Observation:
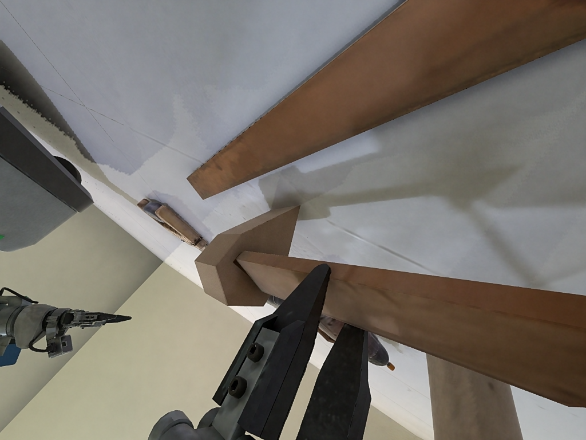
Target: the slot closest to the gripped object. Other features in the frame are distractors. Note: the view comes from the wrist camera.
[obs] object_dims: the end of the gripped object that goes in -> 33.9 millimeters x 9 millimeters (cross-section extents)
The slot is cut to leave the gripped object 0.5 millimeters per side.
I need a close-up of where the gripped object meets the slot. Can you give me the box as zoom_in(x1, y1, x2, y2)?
zoom_in(180, 180, 380, 380)
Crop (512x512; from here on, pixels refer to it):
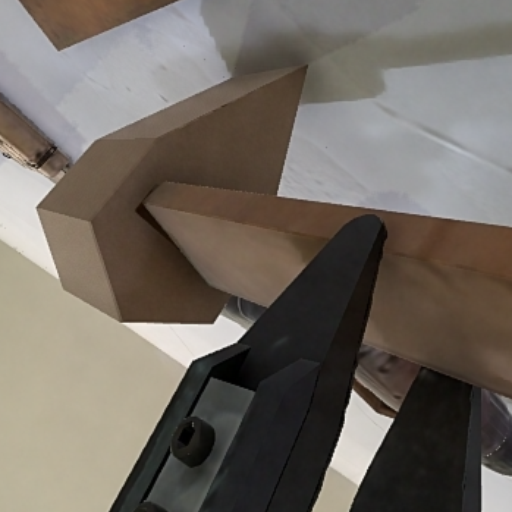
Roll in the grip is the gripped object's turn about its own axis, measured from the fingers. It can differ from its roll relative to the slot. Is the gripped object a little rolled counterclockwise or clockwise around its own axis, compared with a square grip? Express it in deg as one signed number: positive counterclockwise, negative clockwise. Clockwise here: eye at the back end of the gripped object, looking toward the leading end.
-9
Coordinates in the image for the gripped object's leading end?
(186, 233)
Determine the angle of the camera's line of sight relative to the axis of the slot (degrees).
29 degrees
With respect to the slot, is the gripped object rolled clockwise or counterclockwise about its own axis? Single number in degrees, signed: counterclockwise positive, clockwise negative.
-9
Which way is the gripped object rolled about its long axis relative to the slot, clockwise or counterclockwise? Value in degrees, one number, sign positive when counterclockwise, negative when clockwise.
-9
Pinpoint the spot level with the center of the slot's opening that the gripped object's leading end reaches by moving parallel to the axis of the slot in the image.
(181, 232)
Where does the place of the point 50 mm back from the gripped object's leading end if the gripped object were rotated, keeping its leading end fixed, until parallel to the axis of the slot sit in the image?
(291, 258)
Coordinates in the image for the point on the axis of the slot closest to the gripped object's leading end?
(190, 234)
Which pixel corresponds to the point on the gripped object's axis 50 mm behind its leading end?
(294, 262)
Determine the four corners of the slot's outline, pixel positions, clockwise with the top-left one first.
(156, 182), (233, 253), (214, 281), (134, 210)
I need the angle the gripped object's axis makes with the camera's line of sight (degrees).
30 degrees
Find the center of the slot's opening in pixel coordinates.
(186, 233)
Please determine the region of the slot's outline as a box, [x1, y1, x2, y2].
[134, 182, 233, 281]
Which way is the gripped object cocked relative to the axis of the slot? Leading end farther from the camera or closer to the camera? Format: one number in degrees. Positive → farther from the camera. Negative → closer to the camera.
-1
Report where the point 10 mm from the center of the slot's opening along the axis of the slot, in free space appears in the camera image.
(203, 237)
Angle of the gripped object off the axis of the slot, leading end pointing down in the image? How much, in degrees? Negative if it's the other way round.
-1
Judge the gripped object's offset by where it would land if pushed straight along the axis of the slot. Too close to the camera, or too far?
Too close.
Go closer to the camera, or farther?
Farther.
